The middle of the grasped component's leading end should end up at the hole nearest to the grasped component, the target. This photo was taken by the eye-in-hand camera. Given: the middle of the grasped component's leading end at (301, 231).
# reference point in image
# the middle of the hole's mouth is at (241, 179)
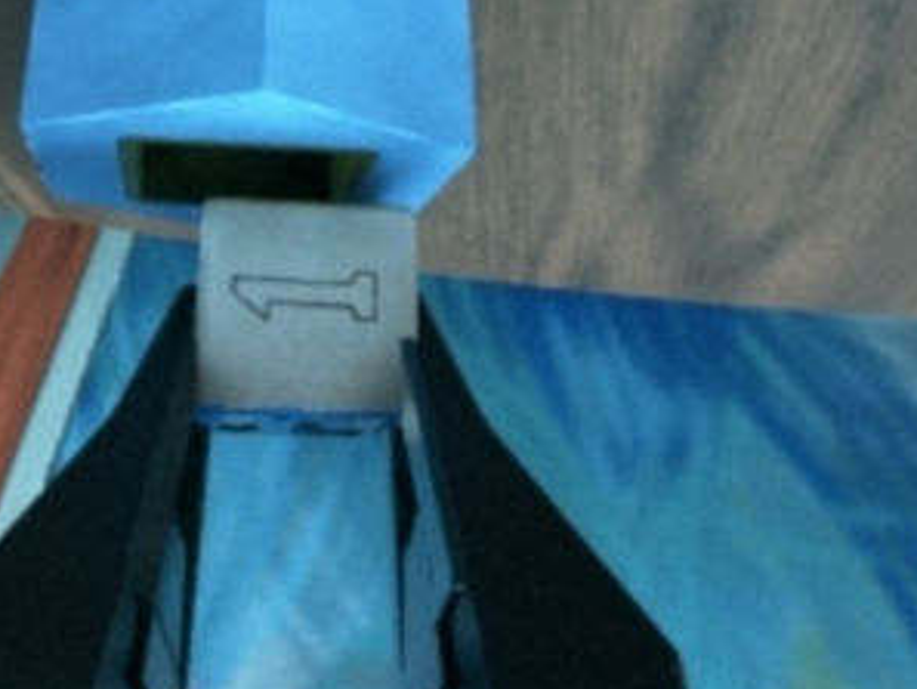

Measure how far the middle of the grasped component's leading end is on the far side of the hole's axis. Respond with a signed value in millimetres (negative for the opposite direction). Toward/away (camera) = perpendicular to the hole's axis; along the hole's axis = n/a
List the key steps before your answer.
Leading end at (301, 231), hole at (241, 179)
Gap along the axis ≈ 5.8 mm
Pushed straight in, it lands at (302, 195)
Its miss has a component of 14.2 px away from the camera
Scale that way ≈ 1.75 px/mm
Offset = 14.2 / 1.75 = 8.1 mm
Answer: 8.1
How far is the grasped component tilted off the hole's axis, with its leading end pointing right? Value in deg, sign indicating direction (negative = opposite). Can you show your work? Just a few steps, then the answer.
Leading end at (301, 231)
30 mm back along its center line: (296, 423)
If it were straight, that would be at (296, 424)
The difference has a component of 0.7 px left
At about 6.75 px/mm, that's 0.7 / 6.75 = 0.1 mm
Its rear end leans asin(0.1 / 30) = 0° that way
Answer: 0
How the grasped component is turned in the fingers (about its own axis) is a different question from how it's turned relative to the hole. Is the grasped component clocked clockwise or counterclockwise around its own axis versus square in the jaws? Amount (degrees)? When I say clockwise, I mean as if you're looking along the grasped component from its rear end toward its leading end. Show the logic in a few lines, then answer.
Across its leading end, its midline runs from (203, 226) to (397, 235)
Square in the fingers, that would run from (203, 228) to (398, 233)
So it's rolled about 5° clockwise
Answer: clockwise, 5°
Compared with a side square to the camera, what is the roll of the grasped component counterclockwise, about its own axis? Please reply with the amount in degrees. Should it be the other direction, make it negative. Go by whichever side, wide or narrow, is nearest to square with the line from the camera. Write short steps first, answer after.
Across its leading end, its midline runs from (203, 226) to (397, 235)
Square to the camera, that would run from (203, 229) to (398, 232)
So it's rolled about 5° clockwise
Answer: -5
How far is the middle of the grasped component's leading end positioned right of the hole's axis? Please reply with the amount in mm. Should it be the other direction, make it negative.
9.4
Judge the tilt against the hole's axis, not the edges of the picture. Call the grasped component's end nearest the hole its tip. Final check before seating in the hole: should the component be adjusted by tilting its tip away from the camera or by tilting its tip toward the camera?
It should be adjusted by tilting its tip 4° toward the camera.
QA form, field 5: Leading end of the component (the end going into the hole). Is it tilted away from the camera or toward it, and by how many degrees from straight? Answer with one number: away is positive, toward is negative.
4°
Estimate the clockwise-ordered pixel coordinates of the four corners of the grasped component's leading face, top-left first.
(203, 194), (417, 204), (380, 261), (203, 253)
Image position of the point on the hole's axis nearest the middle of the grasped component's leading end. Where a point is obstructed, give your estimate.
(239, 217)
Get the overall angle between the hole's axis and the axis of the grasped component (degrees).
4°
